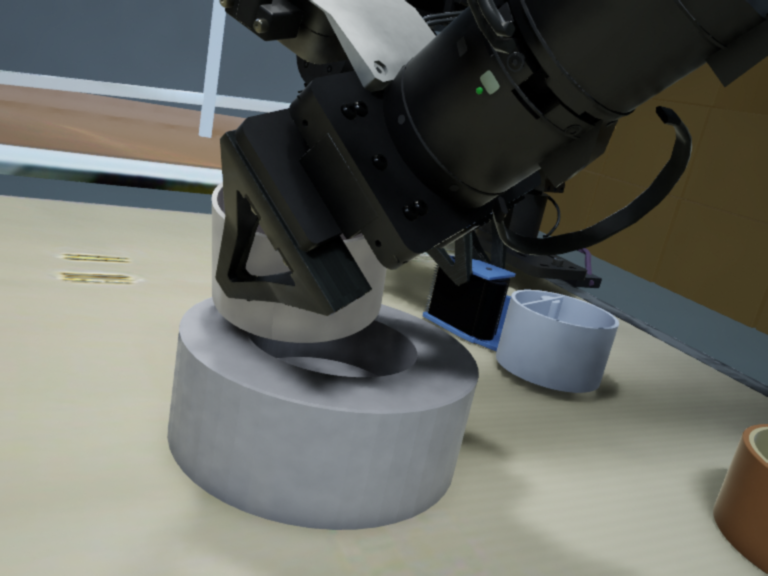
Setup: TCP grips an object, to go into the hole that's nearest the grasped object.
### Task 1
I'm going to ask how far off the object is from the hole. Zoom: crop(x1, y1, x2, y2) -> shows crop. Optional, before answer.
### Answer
crop(140, 80, 570, 510)
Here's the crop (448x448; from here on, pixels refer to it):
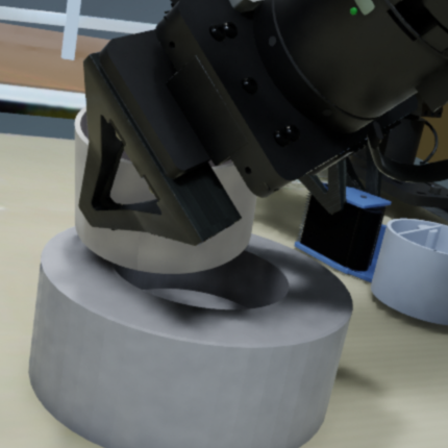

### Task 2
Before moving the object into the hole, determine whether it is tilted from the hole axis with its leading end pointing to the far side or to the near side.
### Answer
far side

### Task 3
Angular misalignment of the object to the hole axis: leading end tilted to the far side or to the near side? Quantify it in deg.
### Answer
far side, 14°

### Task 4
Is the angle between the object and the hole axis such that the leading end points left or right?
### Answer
right

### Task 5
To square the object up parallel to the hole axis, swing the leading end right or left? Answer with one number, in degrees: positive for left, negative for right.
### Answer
4

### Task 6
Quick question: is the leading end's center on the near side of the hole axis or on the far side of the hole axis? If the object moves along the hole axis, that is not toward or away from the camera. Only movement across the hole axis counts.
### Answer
far side

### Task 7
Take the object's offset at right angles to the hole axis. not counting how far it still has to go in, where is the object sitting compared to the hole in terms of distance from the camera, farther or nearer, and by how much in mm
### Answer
farther, 12.0 mm

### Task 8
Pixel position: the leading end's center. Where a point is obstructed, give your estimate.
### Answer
[164, 222]

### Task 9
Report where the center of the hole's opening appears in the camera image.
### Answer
[201, 269]

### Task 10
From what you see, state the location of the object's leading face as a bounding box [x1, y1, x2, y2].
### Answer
[74, 180, 251, 273]

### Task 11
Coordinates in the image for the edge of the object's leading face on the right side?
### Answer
[251, 232]

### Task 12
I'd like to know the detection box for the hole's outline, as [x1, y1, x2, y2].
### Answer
[111, 236, 288, 309]

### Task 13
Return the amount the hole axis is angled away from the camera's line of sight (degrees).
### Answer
68°

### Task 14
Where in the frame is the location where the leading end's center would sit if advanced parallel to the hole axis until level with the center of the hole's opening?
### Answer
[159, 252]

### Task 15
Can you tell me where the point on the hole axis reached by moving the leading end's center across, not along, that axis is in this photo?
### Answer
[207, 238]
